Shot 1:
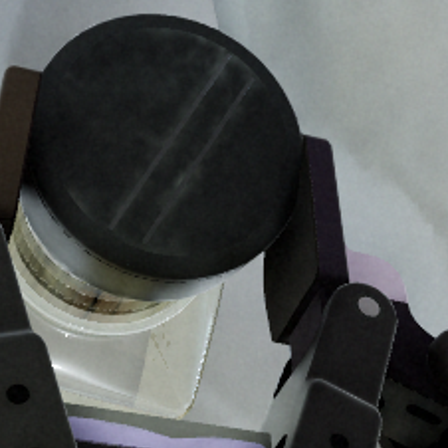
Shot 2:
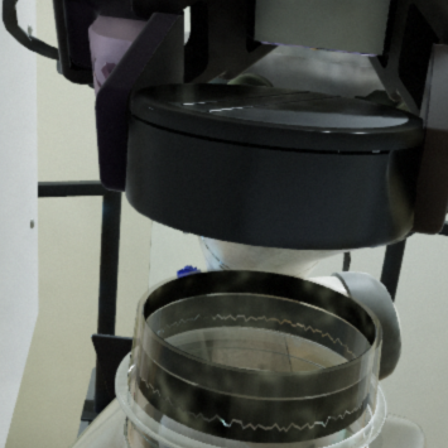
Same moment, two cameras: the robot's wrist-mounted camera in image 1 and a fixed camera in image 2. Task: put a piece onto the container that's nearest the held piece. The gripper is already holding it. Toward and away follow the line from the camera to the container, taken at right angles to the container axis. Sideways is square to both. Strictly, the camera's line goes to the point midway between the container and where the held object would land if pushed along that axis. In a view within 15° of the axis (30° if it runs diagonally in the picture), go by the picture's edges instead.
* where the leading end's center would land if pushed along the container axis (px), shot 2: (257, 306)
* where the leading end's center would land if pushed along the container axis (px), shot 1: (126, 212)
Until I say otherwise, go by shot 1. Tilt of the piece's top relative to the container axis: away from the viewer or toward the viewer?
toward
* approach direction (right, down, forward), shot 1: [-0.31, 0.42, 0.86]
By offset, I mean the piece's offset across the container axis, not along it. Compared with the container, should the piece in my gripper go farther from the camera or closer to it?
It should go farther from the camera.
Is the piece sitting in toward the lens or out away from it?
in
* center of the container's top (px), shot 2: (259, 315)
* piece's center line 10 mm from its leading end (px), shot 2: (274, 155)
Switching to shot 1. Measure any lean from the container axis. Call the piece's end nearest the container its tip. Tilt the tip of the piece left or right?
Right
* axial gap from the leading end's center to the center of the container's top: 21.1 mm
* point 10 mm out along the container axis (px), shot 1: (133, 178)
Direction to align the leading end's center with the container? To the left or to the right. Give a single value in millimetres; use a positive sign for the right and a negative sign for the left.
-2.3
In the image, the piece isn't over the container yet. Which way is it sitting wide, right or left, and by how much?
Right, 2.3 mm
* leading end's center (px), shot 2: (268, 207)
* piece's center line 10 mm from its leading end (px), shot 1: (160, 155)
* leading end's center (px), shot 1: (148, 173)
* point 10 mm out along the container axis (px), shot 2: (265, 268)
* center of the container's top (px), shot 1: (123, 196)
